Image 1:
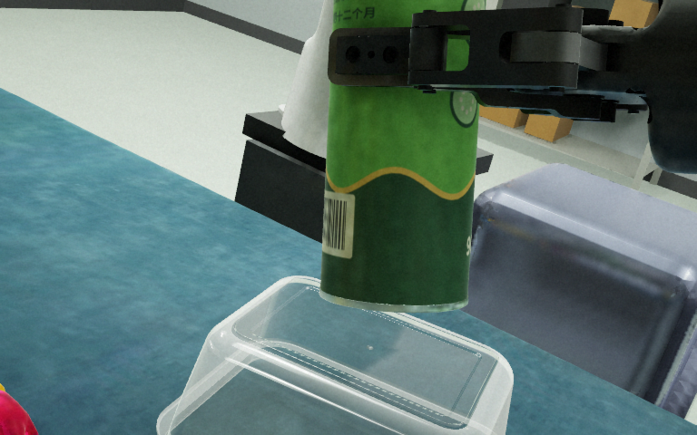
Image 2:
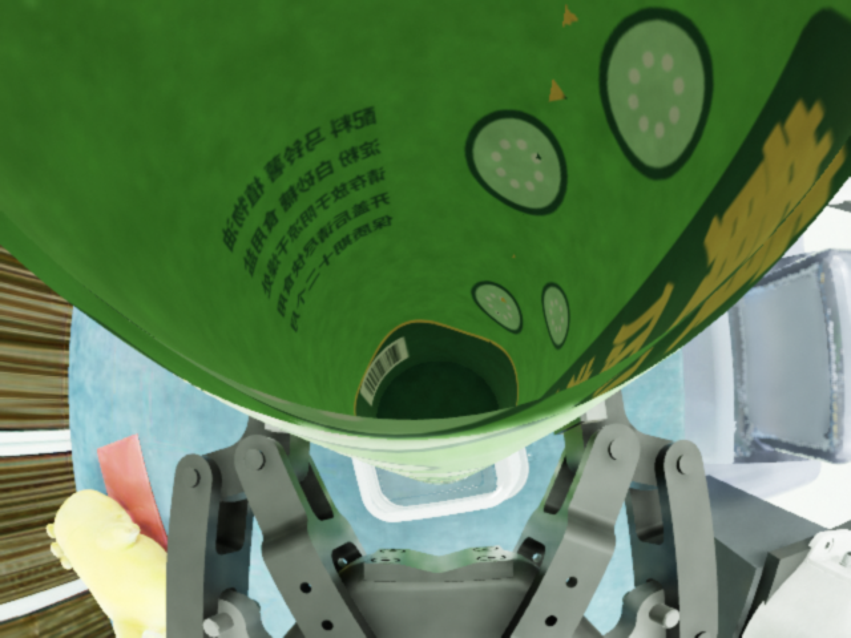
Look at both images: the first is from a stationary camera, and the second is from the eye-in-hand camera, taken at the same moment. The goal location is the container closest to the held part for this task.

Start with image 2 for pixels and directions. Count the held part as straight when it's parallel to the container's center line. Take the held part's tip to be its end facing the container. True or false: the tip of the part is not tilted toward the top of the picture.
True

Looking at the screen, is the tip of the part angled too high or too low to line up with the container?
Too low

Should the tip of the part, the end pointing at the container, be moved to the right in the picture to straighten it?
Yes

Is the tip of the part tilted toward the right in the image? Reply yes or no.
no

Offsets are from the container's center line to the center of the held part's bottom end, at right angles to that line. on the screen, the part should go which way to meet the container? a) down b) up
a

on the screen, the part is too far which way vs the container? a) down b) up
b
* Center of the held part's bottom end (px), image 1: [393, 297]
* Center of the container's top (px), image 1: [369, 344]
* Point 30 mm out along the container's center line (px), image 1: [386, 282]
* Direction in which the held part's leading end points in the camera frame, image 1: [-0.05, 0.99, 0.09]
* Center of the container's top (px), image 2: [415, 421]
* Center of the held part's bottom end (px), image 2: [438, 421]
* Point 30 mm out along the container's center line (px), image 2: [402, 428]
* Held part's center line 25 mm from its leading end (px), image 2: [437, 411]
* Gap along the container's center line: 17.0 mm
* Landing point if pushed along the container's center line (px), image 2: [443, 417]
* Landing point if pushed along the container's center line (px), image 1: [383, 330]
